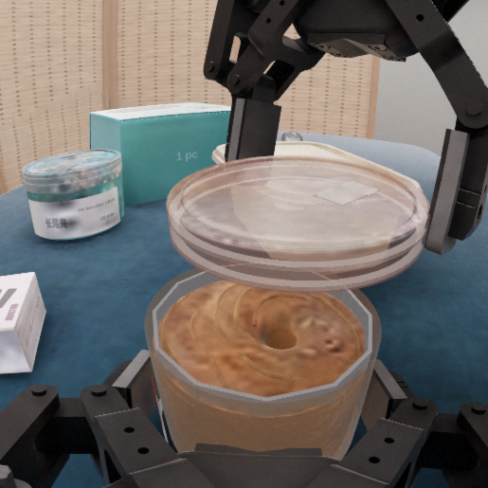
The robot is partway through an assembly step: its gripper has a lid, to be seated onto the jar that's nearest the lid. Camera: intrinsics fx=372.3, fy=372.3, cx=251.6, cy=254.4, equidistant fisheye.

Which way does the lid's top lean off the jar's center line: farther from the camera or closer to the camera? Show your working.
Leading end at (298, 219)
10 mm back along its center line: (298, 191)
If it were straight, that would be at (300, 191)
The difference has a component of 0.4 px closer to the camera
At about 0.89 px/mm, that's 0.4 / 0.89 = 0.4 mm
Its top leans asin(0.4 / 10) = 2° that way, so its leading end points farther from the camera
Answer: Closer
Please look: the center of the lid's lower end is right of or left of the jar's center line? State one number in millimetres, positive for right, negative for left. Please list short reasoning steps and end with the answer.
Leading end at (298, 219), jar at (263, 314)
Gap along the axis ≈ 31.5 mm
Pushed straight on, it lands at (291, 296)
Its miss has a component of 26.5 px right
Scale that way ≈ 2.73 px/mm
Offset = 26.5 / 2.73 = 9.7 mm
Answer: 9.7
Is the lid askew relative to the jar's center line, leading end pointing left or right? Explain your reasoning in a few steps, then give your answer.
Leading end at (298, 219)
10 mm back along its center line: (298, 191)
If it were straight, that would be at (300, 191)
The difference has a component of 1.4 px left
At about 3.01 px/mm, that's 1.4 / 3.01 = 0.5 mm
Its top leans asin(0.5 / 10) = 3° that way, so its leading end points right
Answer: Right
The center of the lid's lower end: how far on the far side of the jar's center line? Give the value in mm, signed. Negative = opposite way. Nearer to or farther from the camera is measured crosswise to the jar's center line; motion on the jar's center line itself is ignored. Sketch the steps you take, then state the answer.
Leading end at (298, 219), jar at (263, 314)
Gap along the axis ≈ 31.5 mm
Pushed straight on, it lands at (291, 296)
Its miss has a component of 20.1 px farther from the camera
Scale that way ≈ 1.55 px/mm
Offset = 20.1 / 1.55 = 13.0 mm
Answer: 13.0
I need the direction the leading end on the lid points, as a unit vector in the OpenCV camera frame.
[0.03, 0.87, 0.49]
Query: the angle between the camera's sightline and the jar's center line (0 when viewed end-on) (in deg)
54°
